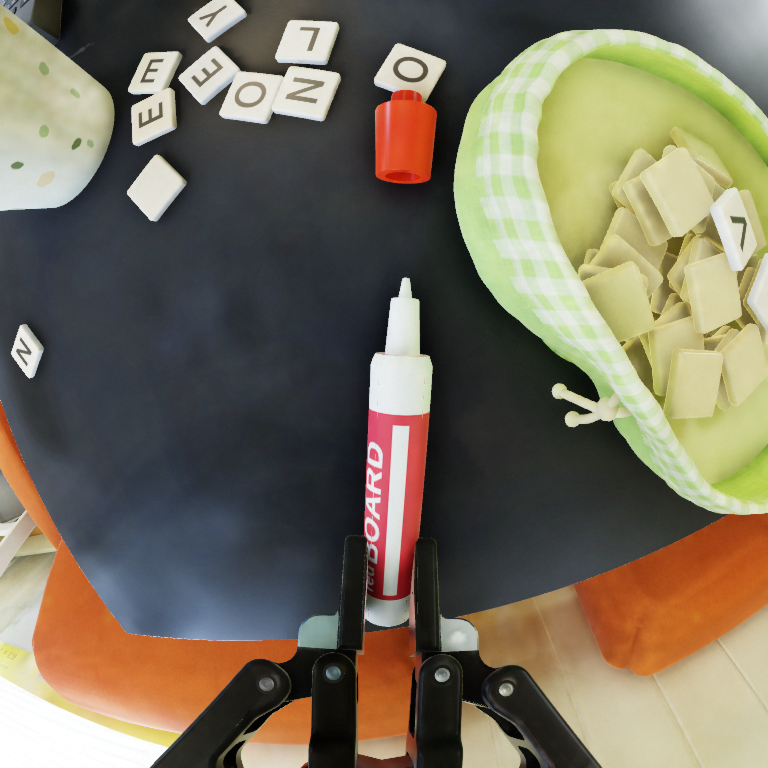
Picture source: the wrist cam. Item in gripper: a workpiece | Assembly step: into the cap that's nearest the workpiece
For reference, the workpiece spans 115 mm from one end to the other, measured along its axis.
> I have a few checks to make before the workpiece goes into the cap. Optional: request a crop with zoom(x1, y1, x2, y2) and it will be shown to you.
zoom(270, 120, 570, 420)
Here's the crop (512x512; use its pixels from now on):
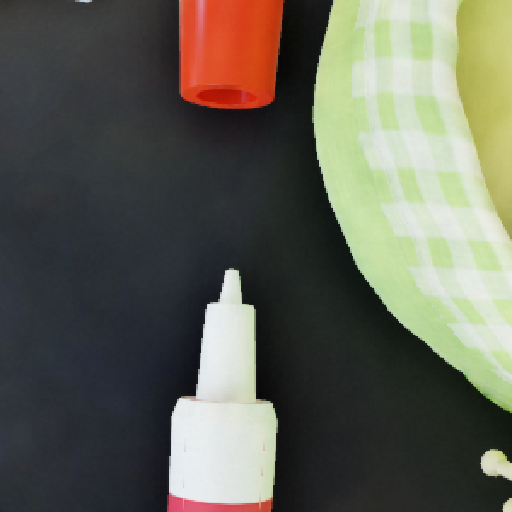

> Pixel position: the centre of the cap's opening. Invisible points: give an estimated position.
(227, 97)

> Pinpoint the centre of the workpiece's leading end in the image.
(232, 269)

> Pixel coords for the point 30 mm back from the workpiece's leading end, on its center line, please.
(223, 445)

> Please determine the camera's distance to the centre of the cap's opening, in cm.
12.1 cm

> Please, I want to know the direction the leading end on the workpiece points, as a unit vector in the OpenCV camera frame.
[0.05, -0.99, -0.14]

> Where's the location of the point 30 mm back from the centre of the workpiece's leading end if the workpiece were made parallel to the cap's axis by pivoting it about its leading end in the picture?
(222, 441)

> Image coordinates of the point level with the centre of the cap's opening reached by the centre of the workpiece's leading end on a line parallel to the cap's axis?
(240, 94)

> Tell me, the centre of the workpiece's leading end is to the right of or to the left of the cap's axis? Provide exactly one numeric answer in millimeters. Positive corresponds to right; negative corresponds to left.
2.3

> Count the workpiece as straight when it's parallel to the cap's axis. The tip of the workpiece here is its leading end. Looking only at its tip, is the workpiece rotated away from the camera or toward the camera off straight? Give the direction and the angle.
Away from the camera, 7°

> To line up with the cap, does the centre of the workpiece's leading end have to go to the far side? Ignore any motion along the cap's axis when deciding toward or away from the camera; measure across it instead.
Yes

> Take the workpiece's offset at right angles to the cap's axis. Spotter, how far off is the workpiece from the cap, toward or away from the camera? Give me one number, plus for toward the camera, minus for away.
+2.4 mm

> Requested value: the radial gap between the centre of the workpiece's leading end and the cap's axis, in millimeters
3.4 mm
